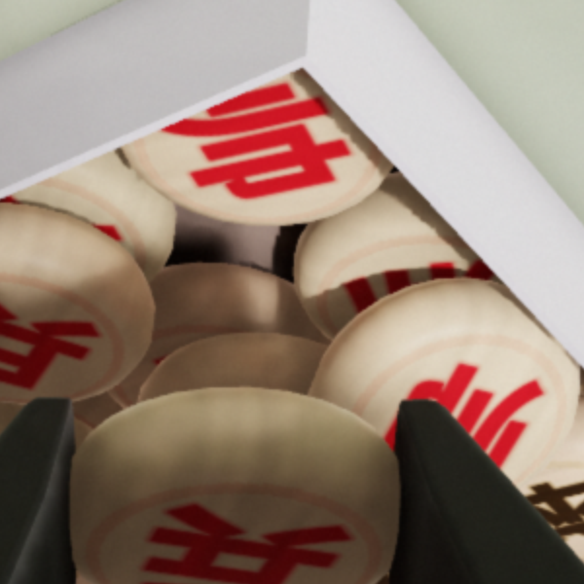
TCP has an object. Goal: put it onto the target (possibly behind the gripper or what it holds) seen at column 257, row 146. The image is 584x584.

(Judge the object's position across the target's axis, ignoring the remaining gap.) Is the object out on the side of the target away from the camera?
Yes

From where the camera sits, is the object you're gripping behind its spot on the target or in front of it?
Behind

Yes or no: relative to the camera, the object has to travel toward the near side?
Yes

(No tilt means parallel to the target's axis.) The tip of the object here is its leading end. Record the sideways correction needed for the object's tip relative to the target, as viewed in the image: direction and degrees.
Right, 4.3°

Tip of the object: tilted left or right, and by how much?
Left by 4.3°

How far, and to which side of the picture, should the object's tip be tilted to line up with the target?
4.3° to the right
